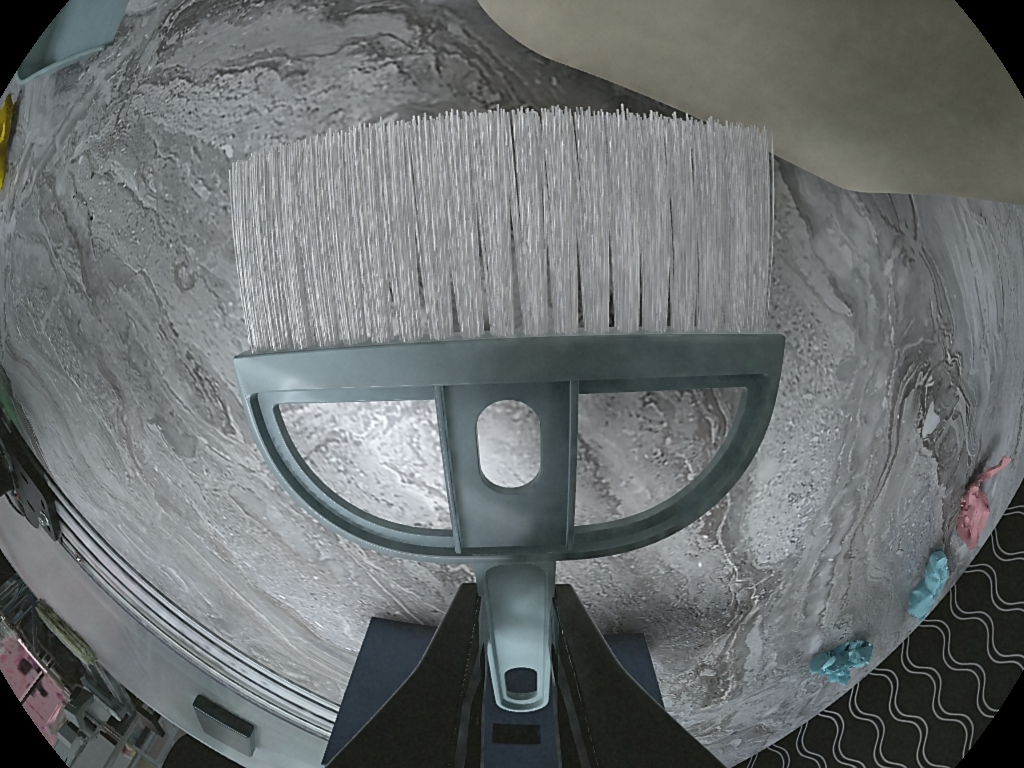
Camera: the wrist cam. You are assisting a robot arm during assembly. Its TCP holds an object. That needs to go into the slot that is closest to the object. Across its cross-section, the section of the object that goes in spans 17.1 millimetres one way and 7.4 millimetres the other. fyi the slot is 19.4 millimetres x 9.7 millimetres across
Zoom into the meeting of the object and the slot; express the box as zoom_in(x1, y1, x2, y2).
zoom_in(430, 538, 660, 768)
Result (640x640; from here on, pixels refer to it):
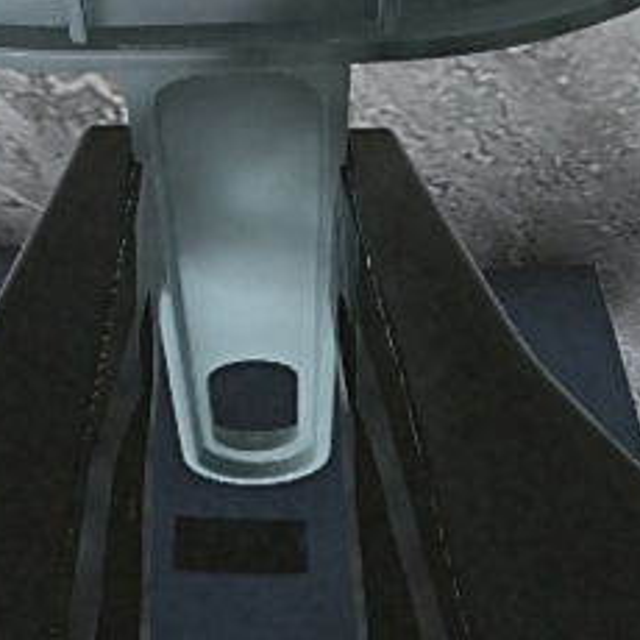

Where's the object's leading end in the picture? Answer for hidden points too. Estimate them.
(259, 460)

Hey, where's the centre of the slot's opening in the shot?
(241, 545)

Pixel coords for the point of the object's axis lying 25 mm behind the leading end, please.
(250, 368)

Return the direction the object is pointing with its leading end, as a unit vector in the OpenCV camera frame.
[0.05, 0.94, 0.33]

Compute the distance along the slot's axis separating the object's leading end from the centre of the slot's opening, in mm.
34 mm

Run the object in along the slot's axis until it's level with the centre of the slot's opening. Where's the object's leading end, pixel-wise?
(236, 556)

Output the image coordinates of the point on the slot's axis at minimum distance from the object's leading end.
(263, 448)

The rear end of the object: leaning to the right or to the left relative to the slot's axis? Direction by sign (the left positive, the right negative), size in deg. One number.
6.9

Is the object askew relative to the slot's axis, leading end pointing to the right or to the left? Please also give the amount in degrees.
right, 6.9°

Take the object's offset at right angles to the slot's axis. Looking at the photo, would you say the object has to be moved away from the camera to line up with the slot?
Yes

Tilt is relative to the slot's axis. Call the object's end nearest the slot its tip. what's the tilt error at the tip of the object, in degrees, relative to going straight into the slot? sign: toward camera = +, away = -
-3.0°
